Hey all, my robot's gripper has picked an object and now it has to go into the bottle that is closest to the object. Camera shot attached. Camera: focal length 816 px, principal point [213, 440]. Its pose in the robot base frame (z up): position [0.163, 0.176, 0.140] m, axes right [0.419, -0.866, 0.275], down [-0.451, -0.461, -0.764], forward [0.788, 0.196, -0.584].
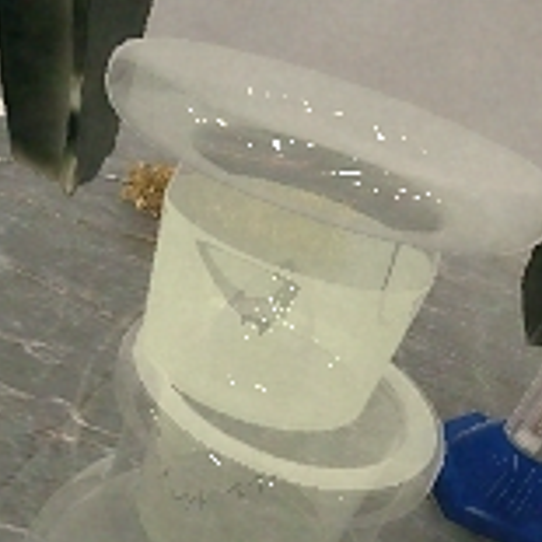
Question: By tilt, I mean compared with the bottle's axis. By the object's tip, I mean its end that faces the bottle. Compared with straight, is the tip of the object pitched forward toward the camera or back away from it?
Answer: The tip is pitched forward toward the camera.
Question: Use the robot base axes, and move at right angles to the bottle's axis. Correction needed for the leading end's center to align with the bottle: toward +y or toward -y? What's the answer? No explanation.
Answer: -y
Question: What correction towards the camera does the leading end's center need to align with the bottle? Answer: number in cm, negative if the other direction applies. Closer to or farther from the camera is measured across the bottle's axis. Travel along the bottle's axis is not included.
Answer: -0.28
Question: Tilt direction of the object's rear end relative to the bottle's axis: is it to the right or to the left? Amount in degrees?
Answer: Left, 1 degree
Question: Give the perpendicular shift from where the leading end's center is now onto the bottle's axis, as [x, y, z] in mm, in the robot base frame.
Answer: [3.5, -3.2, 0.0]
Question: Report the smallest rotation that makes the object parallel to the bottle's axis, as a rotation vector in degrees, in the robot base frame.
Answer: [2, -4, 0]
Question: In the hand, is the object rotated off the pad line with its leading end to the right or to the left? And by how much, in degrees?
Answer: 0 degrees
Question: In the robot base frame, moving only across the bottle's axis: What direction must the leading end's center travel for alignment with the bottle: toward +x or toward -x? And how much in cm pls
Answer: +x, 0.35 cm
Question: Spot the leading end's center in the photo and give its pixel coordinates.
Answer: [254, 364]
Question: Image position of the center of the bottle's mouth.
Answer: [289, 382]
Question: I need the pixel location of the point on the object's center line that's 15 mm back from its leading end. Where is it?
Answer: [306, 215]
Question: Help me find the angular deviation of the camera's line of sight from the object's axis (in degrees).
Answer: 64 degrees
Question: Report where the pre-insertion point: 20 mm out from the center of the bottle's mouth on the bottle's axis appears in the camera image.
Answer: [365, 194]
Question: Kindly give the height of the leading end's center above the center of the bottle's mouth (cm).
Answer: 0.21 cm
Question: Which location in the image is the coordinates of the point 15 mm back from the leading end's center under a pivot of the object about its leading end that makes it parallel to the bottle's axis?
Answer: [307, 220]
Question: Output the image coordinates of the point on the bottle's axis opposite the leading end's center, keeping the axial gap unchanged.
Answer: [296, 365]
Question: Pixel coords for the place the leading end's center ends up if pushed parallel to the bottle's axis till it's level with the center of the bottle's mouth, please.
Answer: [247, 381]
